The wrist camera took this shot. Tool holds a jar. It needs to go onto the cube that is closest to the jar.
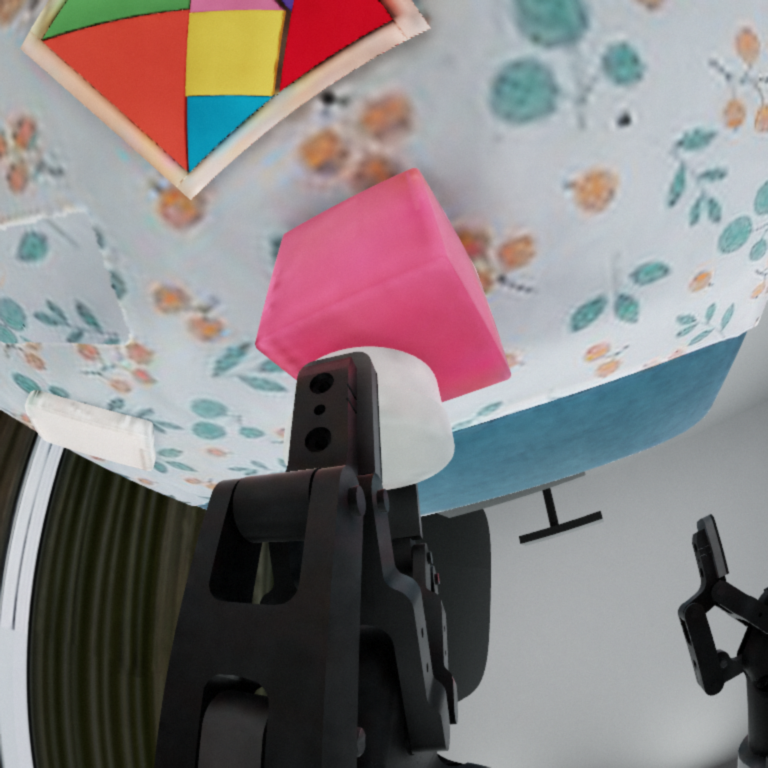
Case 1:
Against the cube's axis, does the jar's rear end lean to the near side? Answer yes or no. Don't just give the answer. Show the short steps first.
If it were straight, the jar would be seen about 55° from end-on
It's seen about 53° from end-on
Its rear end leans 55 - 53 = 2° to the near side, so its leading end points to the far side
Answer: yes
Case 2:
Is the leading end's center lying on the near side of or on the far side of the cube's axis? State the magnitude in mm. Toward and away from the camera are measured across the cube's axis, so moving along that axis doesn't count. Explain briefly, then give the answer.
Leading end at [366, 390], cube at [394, 363]
Gap along the axis ≈ 3.5 mm
Pushed straight on, it lands at [366, 383]
Its miss has a component of 17.0 px to the far side
Scale that way ≈ 1.67 px/mm
Offset = 17.0 / 1.67 = 10.2 mm
Answer: far side, 10.2 mm
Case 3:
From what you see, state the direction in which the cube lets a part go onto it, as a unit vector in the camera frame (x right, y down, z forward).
[-0.06, -0.81, 0.59]
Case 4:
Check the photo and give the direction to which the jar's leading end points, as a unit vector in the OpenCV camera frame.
[-0.07, -0.79, 0.61]
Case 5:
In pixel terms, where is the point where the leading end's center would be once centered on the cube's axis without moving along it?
[395, 371]
